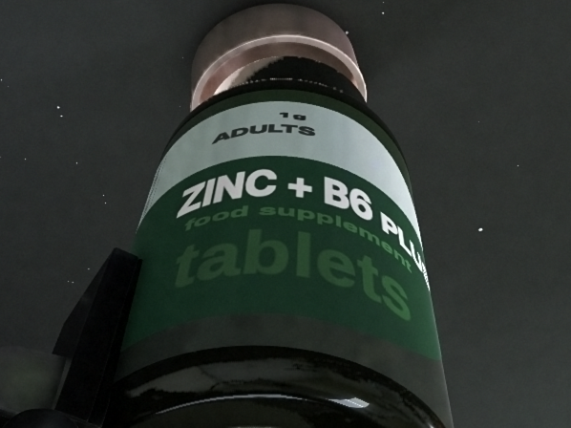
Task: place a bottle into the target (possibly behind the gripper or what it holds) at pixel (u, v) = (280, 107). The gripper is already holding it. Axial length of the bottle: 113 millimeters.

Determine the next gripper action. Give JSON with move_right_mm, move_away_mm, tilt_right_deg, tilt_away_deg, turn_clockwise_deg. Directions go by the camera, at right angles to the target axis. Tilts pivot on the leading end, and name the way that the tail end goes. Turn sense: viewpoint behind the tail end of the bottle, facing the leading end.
{"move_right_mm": -1.5, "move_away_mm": 2.2, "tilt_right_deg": 7, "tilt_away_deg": 10, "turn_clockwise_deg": 0}
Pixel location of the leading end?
(288, 129)
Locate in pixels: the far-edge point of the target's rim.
(289, 165)
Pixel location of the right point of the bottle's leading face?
(371, 121)
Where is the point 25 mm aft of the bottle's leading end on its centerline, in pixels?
(284, 181)
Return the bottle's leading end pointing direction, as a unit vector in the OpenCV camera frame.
[0.00, -0.45, 0.89]
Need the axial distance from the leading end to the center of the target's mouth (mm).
12.7
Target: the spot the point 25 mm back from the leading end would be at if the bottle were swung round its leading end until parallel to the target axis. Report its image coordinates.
(299, 192)
